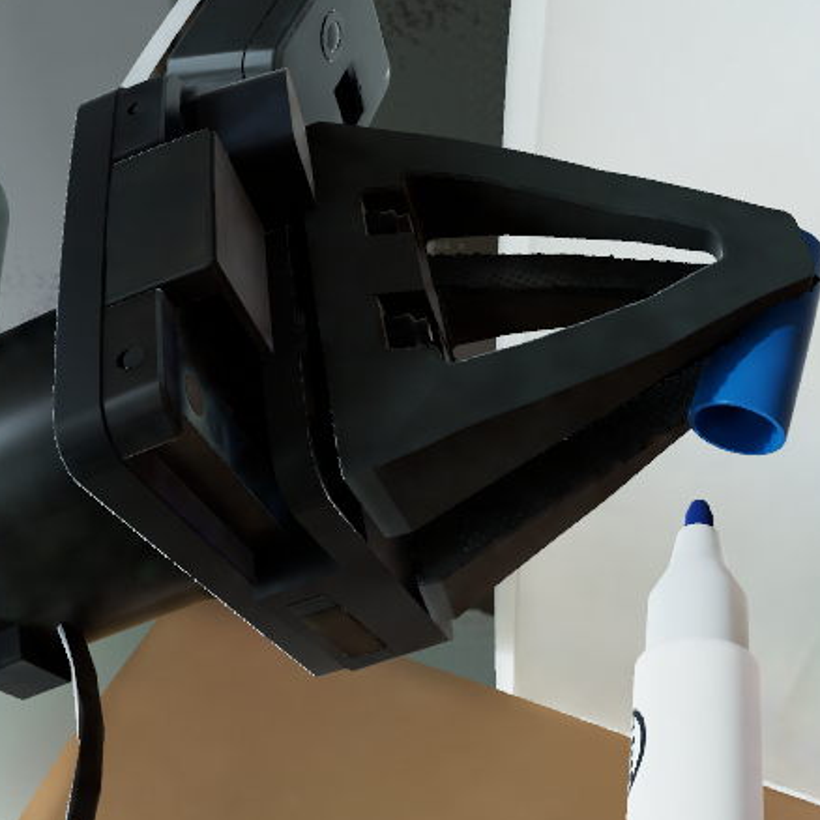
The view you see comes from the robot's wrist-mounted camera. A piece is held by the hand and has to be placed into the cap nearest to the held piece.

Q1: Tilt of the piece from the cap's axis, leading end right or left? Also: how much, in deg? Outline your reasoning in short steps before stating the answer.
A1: Leading end at (699, 501)
30 mm back along its center line: (696, 687)
If it were straight, that would be at (643, 703)
The difference has a component of 46.7 px right
At about 7.96 px/mm, that's 46.7 / 7.96 = 5.9 mm
Its tail end leans asin(5.9 / 30) = 11° that way, so its leading end points left
Answer: 11 degrees left

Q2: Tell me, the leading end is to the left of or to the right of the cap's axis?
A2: left

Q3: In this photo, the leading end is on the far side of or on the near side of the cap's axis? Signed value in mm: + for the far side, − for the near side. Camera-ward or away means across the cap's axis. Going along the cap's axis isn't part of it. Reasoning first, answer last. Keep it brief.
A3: Leading end at (699, 501), cap at (737, 429)
Gap along the axis ≈ 17.6 mm
Pushed straight in, it lands at (728, 398)
Its miss has a component of 27.3 px to the near side
Scale that way ≈ 3.38 px/mm
Offset = 27.3 / 3.38 = 8.1 mm
Answer: -8.1

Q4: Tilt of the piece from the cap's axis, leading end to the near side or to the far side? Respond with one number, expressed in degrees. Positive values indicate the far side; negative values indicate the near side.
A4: 17
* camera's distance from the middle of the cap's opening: 15.2 cm
